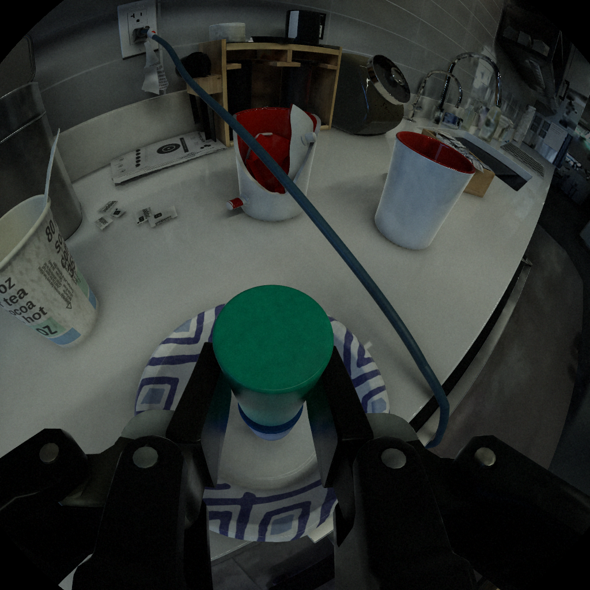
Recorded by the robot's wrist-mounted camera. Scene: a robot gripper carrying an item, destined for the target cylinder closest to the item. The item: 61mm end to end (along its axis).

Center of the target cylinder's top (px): (270, 401)
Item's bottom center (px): (270, 395)
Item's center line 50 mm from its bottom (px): (272, 350)
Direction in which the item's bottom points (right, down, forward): [-0.10, 0.58, 0.81]
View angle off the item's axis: 13.5°
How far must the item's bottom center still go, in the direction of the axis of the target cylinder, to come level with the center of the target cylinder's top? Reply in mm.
Can't tell exactly from nearly end-on: roughly 0 to 4 mm. A look from the side would settle it.
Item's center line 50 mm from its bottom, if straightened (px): (269, 350)
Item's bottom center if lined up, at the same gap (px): (270, 400)
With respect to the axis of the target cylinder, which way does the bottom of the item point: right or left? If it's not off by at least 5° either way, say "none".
none
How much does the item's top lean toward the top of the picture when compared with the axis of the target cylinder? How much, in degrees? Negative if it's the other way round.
0.0
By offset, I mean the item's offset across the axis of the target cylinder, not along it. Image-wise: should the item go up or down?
Down
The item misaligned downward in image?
No
